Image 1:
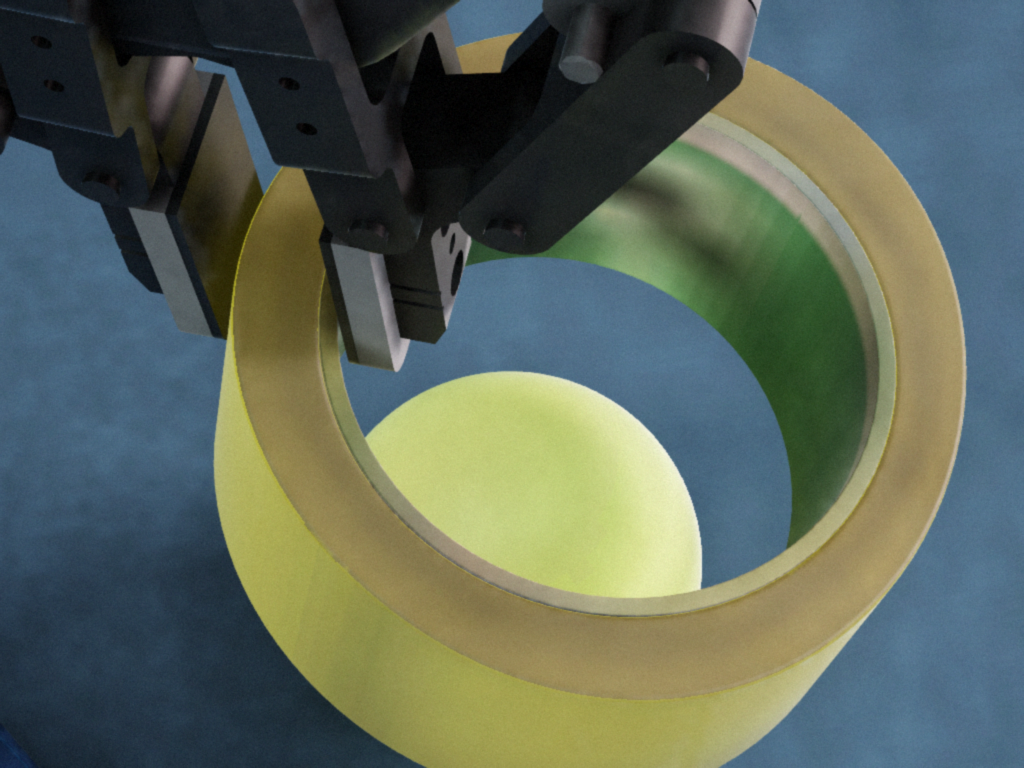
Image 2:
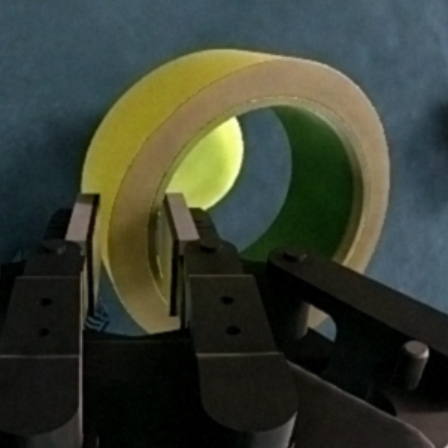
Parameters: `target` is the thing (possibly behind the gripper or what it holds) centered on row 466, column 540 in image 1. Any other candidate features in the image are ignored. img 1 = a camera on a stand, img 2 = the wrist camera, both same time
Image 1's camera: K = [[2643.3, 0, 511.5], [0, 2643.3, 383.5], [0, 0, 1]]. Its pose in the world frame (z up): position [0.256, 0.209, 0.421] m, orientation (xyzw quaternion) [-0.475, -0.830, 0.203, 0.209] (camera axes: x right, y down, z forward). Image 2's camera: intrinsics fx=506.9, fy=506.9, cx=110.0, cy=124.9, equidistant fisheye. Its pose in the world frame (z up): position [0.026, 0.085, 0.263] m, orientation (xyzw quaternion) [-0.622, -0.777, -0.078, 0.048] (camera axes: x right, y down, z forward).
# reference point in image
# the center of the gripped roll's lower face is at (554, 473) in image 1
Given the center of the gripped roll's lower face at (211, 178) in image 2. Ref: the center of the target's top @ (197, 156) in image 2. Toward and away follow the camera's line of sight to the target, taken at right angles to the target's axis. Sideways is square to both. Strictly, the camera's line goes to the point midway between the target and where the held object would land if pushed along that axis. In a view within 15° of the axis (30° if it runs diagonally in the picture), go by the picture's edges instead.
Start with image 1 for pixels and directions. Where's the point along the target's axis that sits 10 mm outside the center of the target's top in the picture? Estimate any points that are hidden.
(551, 434)
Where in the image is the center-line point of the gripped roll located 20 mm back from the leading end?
(576, 421)
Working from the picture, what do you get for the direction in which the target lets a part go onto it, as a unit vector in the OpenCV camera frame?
[-0.15, 0.54, 0.83]
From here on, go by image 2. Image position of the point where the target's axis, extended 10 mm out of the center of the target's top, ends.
(205, 159)
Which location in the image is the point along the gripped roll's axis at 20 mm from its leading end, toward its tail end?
(232, 194)
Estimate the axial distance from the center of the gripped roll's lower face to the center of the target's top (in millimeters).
11.2 mm
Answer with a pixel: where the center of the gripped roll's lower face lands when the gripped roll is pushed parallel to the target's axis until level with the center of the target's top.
(201, 174)
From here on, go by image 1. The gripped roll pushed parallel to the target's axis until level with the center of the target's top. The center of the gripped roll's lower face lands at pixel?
(542, 509)
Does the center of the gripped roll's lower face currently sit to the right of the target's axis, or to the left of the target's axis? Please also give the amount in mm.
Right, 2.3 mm
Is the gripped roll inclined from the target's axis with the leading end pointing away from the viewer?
Yes
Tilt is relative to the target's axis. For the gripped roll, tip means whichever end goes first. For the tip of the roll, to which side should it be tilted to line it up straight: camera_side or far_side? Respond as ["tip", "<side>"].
["tip", "camera_side"]
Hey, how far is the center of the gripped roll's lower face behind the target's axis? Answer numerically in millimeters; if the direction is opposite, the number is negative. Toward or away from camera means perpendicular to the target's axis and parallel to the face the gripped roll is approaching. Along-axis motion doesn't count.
-7.5
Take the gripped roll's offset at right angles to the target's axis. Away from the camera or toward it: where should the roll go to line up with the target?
Away from it
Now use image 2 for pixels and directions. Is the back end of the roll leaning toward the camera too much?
No
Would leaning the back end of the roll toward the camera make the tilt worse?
No
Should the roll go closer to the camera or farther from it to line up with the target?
Closer
